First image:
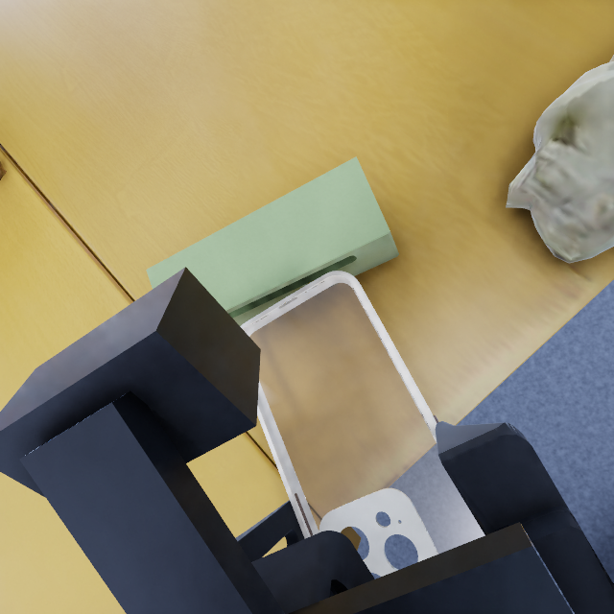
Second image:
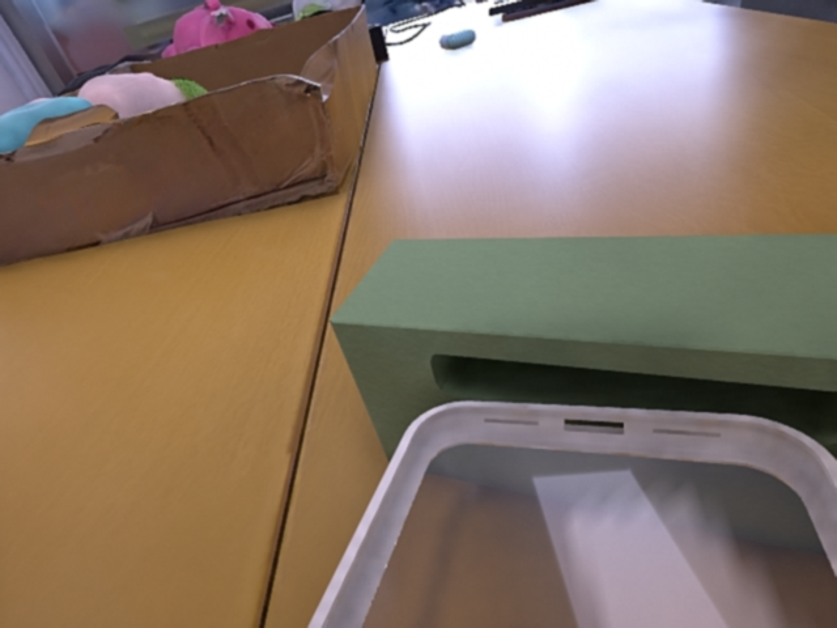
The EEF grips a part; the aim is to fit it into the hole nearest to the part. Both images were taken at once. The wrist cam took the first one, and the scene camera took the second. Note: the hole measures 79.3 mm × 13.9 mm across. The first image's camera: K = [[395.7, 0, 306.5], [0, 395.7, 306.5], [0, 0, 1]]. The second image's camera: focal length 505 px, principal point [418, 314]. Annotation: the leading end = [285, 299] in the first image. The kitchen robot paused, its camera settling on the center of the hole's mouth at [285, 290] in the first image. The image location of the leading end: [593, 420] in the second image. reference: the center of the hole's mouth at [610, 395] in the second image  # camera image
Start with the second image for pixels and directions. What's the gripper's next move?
Tilt the part's rear end 5° to the left and 11° away from the viewer, pivoting on its leading end. Move the part 2.5 mm to the right and 4.3 mm toward the viewer. Then push it straight in.
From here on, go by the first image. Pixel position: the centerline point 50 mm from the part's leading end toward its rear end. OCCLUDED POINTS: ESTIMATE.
[326, 386]
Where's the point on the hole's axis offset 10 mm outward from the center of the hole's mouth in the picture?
[292, 307]
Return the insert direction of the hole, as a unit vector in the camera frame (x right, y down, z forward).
[-0.36, -0.92, 0.17]
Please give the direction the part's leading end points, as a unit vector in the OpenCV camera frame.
[-0.41, -0.84, 0.36]
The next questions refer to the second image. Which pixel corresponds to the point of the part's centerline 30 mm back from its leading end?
[590, 542]
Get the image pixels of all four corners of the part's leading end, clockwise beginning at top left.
[448, 395], [769, 410], [762, 448], [454, 427]
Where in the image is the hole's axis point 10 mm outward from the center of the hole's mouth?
[604, 432]
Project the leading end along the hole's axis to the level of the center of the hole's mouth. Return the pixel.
[595, 406]
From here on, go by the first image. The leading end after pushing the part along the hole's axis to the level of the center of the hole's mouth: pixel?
[283, 293]
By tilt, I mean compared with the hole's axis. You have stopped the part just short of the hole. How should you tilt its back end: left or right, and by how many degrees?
Left, 3°
